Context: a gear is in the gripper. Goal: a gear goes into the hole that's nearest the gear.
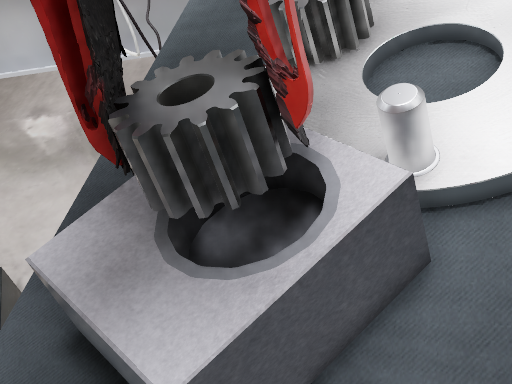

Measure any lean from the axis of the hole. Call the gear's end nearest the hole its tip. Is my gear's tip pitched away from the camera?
No.

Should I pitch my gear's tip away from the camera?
Yes.

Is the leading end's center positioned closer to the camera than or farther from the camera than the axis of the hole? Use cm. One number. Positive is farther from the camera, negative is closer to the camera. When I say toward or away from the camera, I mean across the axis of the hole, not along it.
1.05

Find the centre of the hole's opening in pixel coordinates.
(244,204)

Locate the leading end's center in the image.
(218,170)

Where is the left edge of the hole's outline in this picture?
(168,237)

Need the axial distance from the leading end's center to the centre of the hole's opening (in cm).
0.63 cm

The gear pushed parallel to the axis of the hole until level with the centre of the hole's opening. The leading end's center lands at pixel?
(225,186)

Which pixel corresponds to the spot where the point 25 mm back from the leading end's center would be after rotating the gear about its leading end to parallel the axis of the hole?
(185,96)

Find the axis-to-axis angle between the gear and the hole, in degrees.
5.8°
